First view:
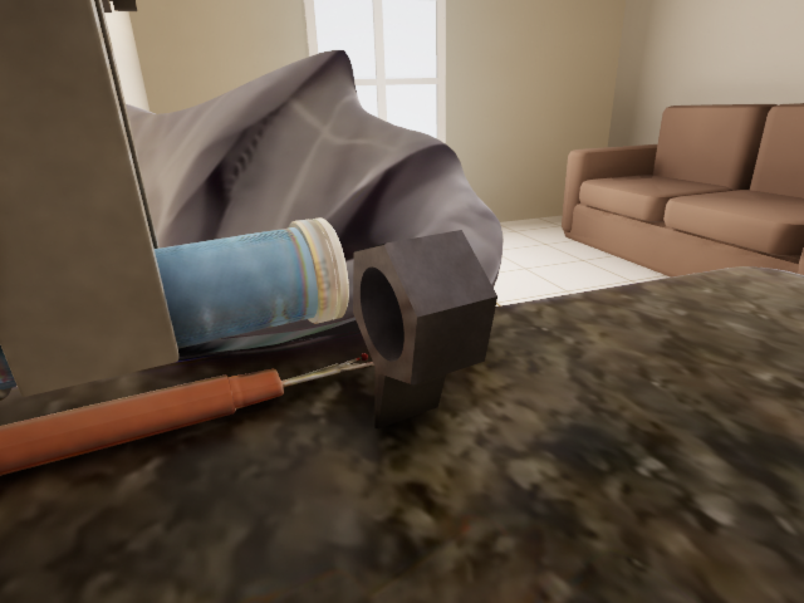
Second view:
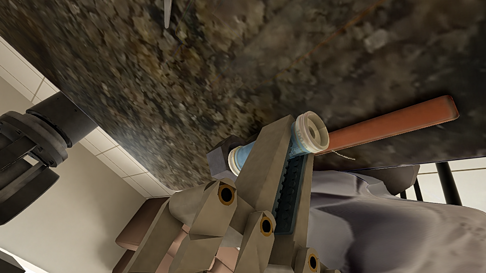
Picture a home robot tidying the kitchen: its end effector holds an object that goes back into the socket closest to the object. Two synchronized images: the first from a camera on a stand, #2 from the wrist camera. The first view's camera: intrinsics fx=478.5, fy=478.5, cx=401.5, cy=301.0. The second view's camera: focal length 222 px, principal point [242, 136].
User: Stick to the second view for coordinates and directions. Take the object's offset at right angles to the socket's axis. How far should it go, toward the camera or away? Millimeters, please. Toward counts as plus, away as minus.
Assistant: -13.7 mm

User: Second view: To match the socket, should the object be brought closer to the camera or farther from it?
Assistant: Farther

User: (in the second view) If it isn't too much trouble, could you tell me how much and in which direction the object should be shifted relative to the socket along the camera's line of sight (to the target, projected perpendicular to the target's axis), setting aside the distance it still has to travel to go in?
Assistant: 13.7 mm away from the camera

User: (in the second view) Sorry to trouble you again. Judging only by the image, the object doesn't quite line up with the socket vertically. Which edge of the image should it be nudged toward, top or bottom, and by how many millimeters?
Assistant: Top, 4.6 mm
